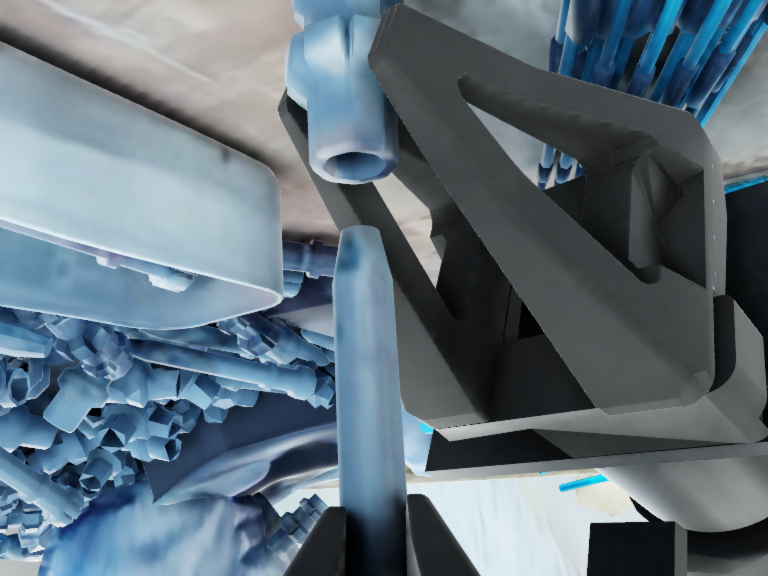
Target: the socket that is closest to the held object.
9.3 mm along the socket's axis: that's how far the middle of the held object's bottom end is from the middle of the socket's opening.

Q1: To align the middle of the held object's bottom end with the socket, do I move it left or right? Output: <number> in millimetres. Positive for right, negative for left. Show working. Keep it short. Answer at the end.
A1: Leading end at [359, 232], socket at [354, 166]
Gap along the axis ≈ 9.3 mm
Pushed straight in, it lands at [357, 183]
Its miss has a component of 1.9 px right
Scale that way ≈ 5.76 px/mm
Offset = 1.9 / 5.76 = 0.3 mm
So: -0.3

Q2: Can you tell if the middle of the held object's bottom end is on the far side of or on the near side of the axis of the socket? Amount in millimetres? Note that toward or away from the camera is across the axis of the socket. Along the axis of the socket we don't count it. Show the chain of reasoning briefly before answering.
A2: Leading end at [359, 232], socket at [354, 166]
Gap along the axis ≈ 9.3 mm
Pushed straight in, it lands at [357, 183]
Its miss has a component of 17.6 px to the far side
Scale that way ≈ 2.51 px/mm
Offset = 17.6 / 2.51 = 7.0 mm
So: far side, 7.0 mm

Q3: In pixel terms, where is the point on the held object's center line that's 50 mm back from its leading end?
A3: [375, 533]

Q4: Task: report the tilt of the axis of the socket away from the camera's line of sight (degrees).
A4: 64 deg

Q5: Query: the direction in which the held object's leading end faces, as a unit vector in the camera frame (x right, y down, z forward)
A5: [-0.06, -0.96, 0.28]

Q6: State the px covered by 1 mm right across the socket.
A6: 5.9

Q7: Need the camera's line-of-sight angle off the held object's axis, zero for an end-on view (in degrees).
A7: 69 deg
